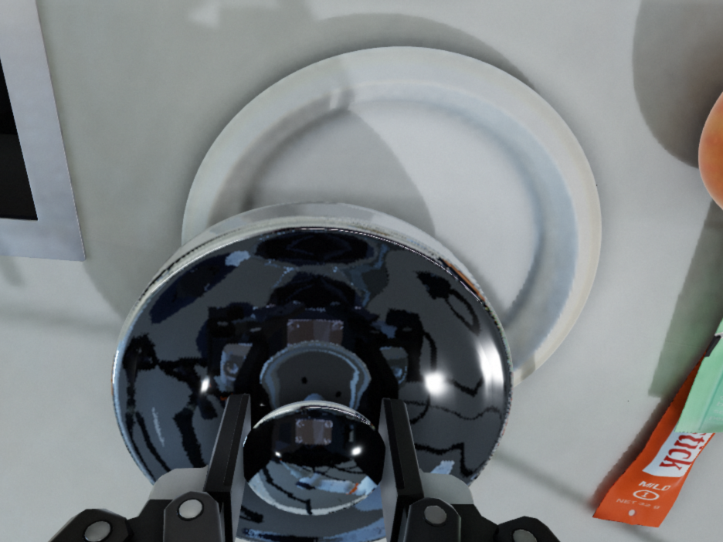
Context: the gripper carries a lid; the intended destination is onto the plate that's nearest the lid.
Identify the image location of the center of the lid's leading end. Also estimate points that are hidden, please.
(315, 381)

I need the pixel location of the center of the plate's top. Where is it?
(384, 275)

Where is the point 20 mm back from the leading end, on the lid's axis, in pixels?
(314, 418)

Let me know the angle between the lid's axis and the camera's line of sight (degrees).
34.5°

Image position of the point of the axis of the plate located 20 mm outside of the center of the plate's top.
(386, 302)

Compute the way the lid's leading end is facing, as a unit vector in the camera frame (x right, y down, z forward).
[-0.03, -0.42, 0.91]

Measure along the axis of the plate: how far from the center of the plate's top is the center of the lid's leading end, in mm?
26 mm

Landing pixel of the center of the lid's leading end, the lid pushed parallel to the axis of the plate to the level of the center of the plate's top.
(319, 340)

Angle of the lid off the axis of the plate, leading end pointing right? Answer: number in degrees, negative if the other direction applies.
-3.8

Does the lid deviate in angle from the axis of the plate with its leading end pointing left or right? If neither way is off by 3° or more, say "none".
Left

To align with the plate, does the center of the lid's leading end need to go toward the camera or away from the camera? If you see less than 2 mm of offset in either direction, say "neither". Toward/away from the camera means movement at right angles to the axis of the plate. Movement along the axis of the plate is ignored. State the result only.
Toward

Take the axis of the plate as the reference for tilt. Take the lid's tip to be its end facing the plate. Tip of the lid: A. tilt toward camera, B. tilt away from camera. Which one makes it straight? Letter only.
A

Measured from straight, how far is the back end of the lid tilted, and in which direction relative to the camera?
4.0°, toward the camera

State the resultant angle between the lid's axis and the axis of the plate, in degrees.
5.6°
